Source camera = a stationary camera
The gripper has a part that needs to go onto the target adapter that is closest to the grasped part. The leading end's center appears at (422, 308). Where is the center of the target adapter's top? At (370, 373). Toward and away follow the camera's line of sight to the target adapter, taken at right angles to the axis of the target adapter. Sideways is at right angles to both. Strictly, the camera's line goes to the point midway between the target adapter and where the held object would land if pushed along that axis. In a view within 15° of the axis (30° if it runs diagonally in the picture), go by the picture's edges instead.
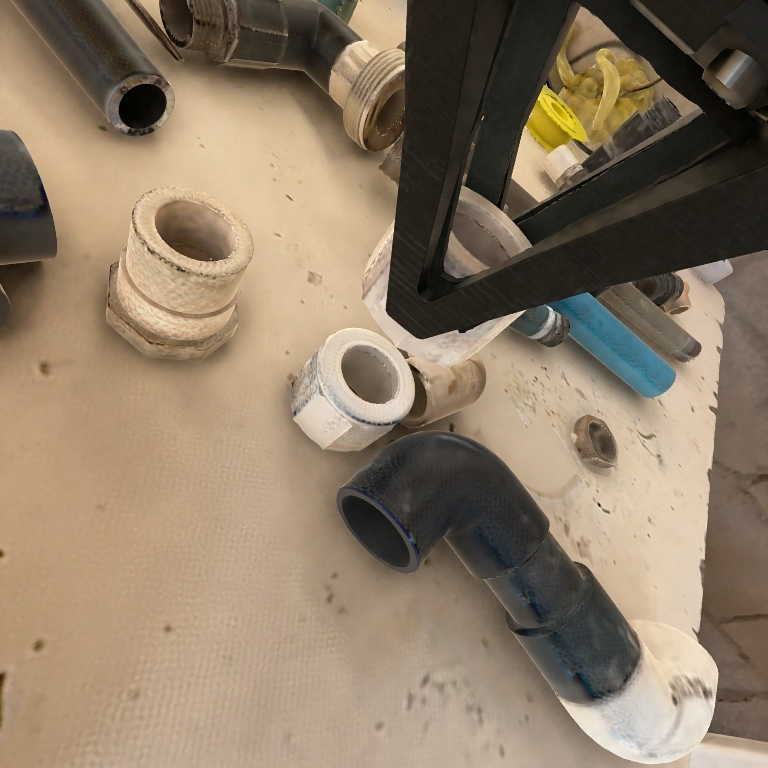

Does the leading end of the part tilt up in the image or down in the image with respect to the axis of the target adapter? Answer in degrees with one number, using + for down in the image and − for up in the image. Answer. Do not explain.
+3.9
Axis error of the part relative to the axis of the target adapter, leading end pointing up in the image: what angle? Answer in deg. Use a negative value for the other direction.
-3.9
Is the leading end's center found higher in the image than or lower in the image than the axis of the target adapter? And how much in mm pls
Higher, 3.8 mm
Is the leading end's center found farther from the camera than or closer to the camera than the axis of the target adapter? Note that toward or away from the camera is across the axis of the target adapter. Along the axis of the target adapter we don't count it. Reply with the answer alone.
Closer
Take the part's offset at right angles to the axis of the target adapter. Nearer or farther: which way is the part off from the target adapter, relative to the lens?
Nearer
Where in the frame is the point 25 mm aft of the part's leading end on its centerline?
(480, 242)
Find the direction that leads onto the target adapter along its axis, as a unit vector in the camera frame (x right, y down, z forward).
[-0.52, 0.44, 0.73]
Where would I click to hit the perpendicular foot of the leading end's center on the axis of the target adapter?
(434, 315)
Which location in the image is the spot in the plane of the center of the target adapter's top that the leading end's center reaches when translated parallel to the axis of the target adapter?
(359, 368)
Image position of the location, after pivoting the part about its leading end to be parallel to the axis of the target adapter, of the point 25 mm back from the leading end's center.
(484, 248)
